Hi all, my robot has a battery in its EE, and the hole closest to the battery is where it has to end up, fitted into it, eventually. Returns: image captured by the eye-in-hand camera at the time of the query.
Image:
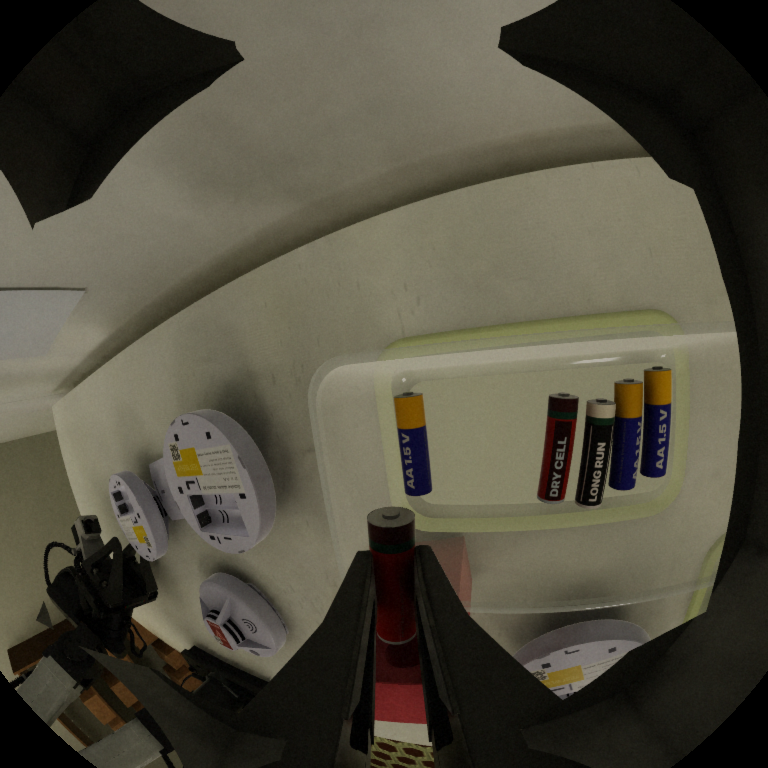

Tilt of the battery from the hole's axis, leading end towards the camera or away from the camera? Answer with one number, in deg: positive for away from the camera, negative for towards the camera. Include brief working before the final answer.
If it were straight, the battery would be seen about 46° from end-on
It's seen about 44° from end-on
Its rear end leans 46 - 44 = 2° towards the camera, so its leading end points away from the camera
Final answer: 2
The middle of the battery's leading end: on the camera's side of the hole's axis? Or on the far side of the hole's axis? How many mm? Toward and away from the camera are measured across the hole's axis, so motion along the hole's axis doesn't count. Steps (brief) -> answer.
Leading end at [396, 631], hole at [407, 651]
Gap along the axis ≈ 9.2 mm
Pushed straight in, it lands at [402, 646]
Its miss has a component of 5.7 px away from the camera
Scale that way ≈ 1.84 px/mm
Offset = 5.7 / 1.84 = 3.1 mm
Final answer: 3.1 mm to the far side
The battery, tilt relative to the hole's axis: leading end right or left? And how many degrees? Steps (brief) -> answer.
Leading end at [396, 631]
50 mm back along its center line: [390, 512]
If it were straight, that would be at [358, 515]
The difference has a component of 31.2 px right
At about 3.42 px/mm, that's 31.2 / 3.42 = 9.1 mm
Its rear end leans asin(9.1 / 50) = 10° that way, so its leading end points left
Final answer: 10° left
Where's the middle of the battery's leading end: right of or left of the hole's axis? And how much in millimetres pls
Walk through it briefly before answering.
Leading end at [396, 631], hole at [407, 651]
Gap along the axis ≈ 9.2 mm
Pushed straight in, it lands at [402, 646]
Its miss has a component of 3.1 px left
Scale that way ≈ 2.75 px/mm
Offset = 3.1 / 2.75 = 1.1 mm
Final answer: 1.1 mm left
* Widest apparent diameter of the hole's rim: 47 px
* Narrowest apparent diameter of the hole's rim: 31 px
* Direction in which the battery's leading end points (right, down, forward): [0.05, 1.00, 0.06]
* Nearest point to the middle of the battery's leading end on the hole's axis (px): [401, 635]
